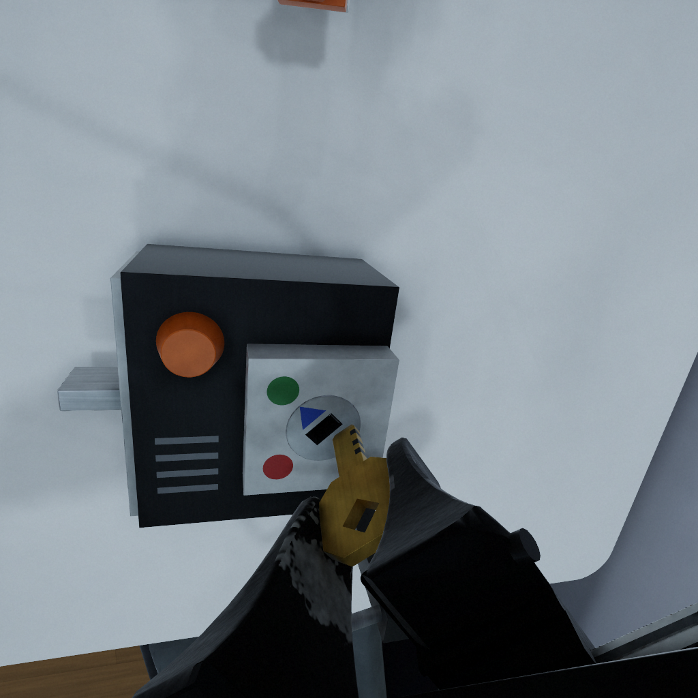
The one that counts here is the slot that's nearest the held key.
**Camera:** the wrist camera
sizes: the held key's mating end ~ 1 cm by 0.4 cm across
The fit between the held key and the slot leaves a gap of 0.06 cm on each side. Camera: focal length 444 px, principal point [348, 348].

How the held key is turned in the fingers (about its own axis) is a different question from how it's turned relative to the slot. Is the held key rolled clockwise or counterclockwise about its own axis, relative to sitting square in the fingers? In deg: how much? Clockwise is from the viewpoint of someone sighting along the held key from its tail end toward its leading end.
0.7 deg clockwise
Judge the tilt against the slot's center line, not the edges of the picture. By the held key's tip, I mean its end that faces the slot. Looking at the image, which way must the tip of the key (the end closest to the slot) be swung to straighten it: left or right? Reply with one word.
left
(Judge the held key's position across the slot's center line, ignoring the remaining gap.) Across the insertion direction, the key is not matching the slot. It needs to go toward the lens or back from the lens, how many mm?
Back from the lens, 0.9 mm.
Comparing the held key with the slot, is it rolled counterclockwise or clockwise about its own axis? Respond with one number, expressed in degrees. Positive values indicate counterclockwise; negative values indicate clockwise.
-3.3
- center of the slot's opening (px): [324, 429]
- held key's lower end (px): [344, 431]
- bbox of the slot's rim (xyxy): [307, 415, 340, 443]
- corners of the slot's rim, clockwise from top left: [307, 434], [330, 415], [340, 424], [317, 443]
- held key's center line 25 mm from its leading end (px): [355, 475]
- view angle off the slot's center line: 34.8 deg
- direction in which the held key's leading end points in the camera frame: [-0.15, -0.42, 0.90]
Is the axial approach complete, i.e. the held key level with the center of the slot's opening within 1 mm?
no
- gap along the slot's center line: 7.5 mm
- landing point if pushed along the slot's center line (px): [340, 420]
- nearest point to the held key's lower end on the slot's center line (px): [327, 440]
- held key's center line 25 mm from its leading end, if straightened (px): [362, 472]
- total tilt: 5.9 deg
